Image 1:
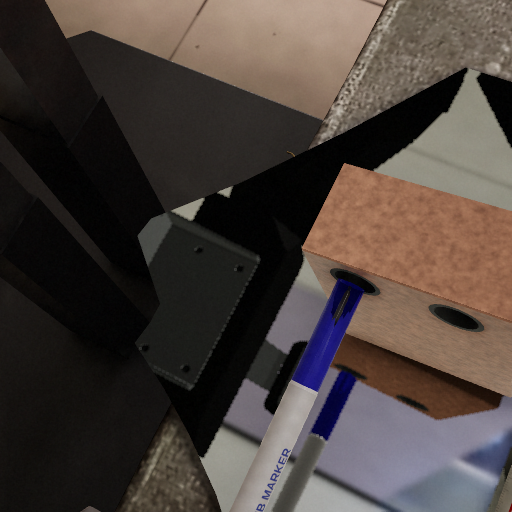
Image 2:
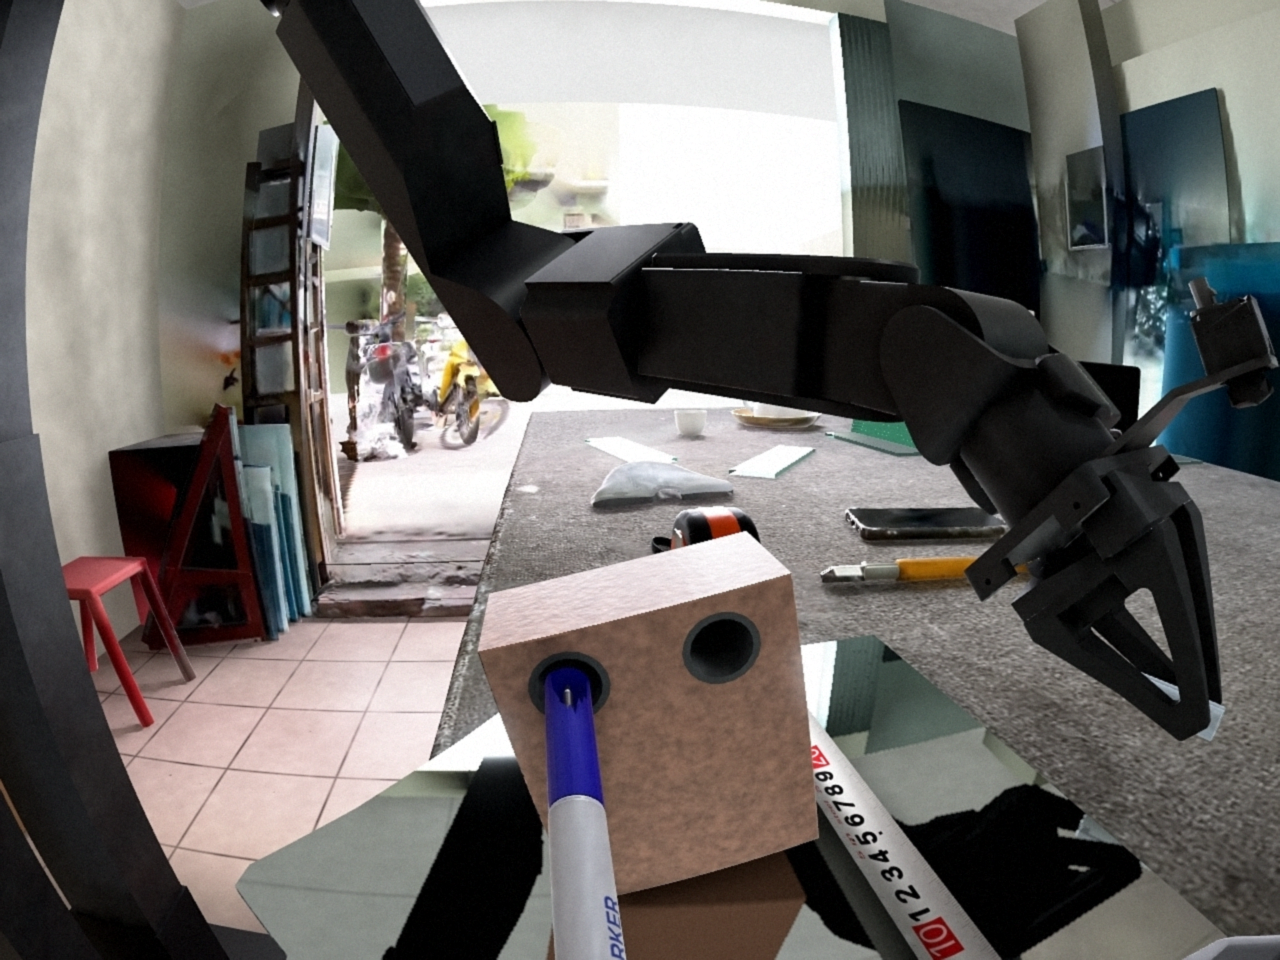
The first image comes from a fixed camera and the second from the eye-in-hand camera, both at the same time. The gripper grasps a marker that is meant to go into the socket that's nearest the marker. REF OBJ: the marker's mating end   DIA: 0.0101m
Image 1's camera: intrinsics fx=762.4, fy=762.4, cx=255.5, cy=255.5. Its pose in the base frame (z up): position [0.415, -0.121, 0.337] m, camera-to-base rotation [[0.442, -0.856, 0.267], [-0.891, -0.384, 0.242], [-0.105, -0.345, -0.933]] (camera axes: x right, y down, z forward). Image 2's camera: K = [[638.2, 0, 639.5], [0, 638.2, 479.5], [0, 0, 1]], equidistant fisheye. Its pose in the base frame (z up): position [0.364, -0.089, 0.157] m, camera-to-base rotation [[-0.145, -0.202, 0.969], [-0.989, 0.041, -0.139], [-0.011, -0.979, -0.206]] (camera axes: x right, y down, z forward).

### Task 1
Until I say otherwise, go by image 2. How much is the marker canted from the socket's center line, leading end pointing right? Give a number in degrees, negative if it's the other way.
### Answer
1
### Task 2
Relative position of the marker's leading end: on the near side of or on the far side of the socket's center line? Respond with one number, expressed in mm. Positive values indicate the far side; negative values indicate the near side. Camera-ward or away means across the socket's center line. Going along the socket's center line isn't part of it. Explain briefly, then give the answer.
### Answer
Image 2: leading end at (567, 684), socket at (569, 687)
Image 1: leading end at (351, 284), socket at (354, 282)
Let g be the gap along the axis, d the offset away from image 2's camera, and s the offset to the right in image 2
s ≈ -0.5 mm
In image 2 it looks -0.9 mm out along the axis: 0.51 g + 0.86 d = -0.9
In image 1 it looks 1.4 mm out along the axis: 0.96 g + 0.29 d - 0.04 s = 1.4
Solving: g = 2.1 mm, d = -2.3 mm
So: -2.3
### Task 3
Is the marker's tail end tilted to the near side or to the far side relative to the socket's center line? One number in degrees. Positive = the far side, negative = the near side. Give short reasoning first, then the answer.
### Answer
Leading end at (567, 684)
50 mm back along its center line: (581, 862)
If it were straight, that would be at (581, 834)
The difference has a component of 30.3 px to the far side
At about 4.14 px/mm, that's 30.3 / 4.14 = 7.3 mm
Its tail end leans asin(7.3 / 50) = 8° that way, so its leading end points to the near side
So: 8
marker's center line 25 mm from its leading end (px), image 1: (320, 350)
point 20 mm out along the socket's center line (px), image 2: (574, 736)
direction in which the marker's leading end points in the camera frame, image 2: [-0.14, -0.34, 0.93]
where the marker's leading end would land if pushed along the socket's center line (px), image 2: (566, 679)
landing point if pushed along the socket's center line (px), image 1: (353, 279)
